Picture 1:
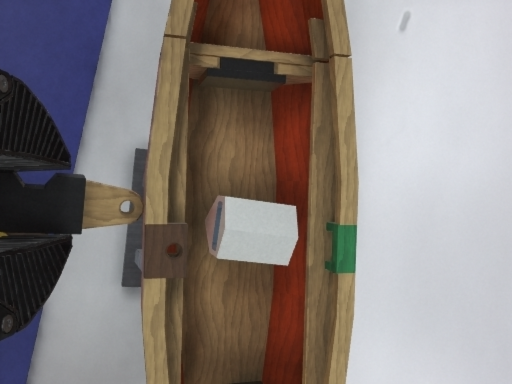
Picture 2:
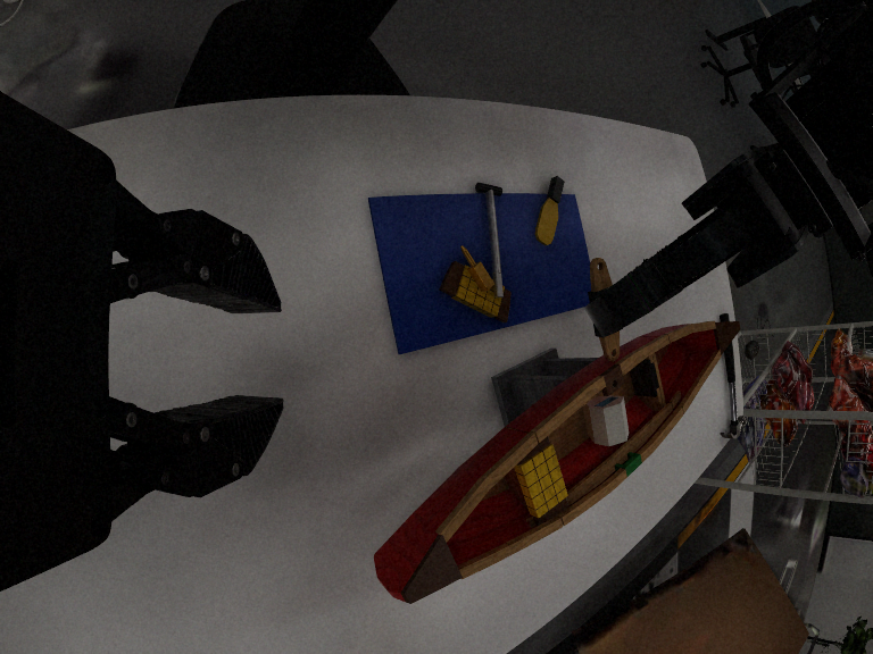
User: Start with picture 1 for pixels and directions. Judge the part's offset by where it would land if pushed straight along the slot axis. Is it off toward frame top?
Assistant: Yes

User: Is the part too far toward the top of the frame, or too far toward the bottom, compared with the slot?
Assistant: Too far toward the top

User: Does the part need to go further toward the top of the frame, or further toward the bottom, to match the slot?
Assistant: Further toward the bottom

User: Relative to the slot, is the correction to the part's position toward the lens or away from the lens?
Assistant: Away from the lens

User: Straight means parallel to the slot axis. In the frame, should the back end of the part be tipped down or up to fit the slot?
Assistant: up

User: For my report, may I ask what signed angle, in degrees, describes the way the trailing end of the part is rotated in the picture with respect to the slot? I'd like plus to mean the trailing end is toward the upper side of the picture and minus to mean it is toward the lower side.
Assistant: -4°

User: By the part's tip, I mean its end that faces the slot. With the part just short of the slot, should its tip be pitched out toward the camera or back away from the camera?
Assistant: Out toward the camera

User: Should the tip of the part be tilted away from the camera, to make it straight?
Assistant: No

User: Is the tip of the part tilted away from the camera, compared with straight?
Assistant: Yes
